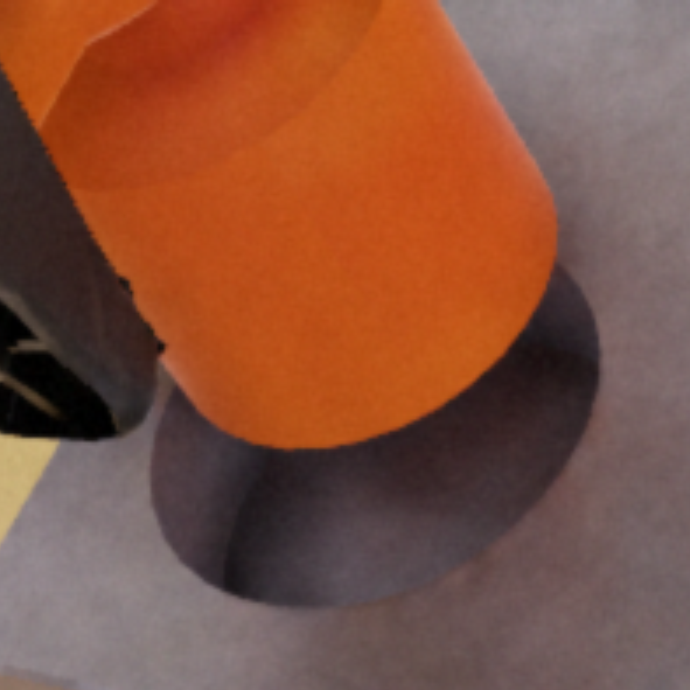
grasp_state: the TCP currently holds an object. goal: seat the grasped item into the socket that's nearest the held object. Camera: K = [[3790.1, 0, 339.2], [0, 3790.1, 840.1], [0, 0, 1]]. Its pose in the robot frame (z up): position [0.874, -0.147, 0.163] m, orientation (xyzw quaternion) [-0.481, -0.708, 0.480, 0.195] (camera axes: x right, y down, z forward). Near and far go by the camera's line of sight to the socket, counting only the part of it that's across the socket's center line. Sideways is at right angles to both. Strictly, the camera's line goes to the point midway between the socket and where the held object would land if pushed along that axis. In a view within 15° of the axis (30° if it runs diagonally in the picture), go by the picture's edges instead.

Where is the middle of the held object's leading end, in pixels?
(360, 281)
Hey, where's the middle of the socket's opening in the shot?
(370, 412)
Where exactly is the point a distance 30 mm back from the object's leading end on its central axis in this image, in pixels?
(205, 20)
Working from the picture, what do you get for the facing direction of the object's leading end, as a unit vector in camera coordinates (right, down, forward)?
[0.38, 0.52, 0.76]
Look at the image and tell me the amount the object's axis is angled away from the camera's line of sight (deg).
47 degrees
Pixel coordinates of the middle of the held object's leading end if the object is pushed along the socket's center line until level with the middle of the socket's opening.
(362, 284)
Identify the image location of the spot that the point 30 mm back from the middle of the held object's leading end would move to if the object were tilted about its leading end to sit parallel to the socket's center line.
(205, 19)
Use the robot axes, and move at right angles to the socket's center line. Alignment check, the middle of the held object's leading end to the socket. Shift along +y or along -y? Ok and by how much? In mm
+y, 5.3 mm
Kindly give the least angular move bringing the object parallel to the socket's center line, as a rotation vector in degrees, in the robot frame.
[0, 0, 0]
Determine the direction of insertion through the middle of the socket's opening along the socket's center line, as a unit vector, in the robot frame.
[-0.48, 0.00, -0.88]
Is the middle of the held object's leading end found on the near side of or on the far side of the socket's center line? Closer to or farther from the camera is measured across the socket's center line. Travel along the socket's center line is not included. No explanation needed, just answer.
far side
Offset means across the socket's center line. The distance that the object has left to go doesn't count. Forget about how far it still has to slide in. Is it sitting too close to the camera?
No
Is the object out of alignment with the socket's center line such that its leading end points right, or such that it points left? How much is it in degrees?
0 degrees
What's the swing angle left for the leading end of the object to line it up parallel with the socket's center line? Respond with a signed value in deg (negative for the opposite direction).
0
